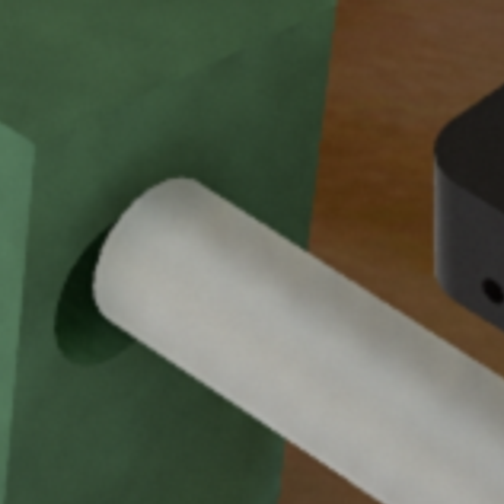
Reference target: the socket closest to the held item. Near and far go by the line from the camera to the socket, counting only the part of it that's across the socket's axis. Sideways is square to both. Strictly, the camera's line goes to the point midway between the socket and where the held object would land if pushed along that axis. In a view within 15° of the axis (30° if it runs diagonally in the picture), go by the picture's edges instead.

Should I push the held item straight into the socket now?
No. Shift the held item 5.5 mm toward the bottom of the picture and 4.3 mm to the far side. Then push it straight in.
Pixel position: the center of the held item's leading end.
(152, 250)
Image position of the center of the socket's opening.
(116, 289)
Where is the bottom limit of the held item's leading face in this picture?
(107, 319)
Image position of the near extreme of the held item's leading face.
(114, 226)
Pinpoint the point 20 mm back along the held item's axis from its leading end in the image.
(289, 340)
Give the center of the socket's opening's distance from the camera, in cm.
61.9 cm
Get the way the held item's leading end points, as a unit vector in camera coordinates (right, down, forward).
[-0.69, -0.44, 0.58]
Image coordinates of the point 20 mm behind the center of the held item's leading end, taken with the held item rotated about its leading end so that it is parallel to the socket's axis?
(290, 336)
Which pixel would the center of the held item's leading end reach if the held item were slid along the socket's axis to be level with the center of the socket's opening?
(124, 232)
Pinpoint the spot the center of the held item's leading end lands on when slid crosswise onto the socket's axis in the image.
(144, 306)
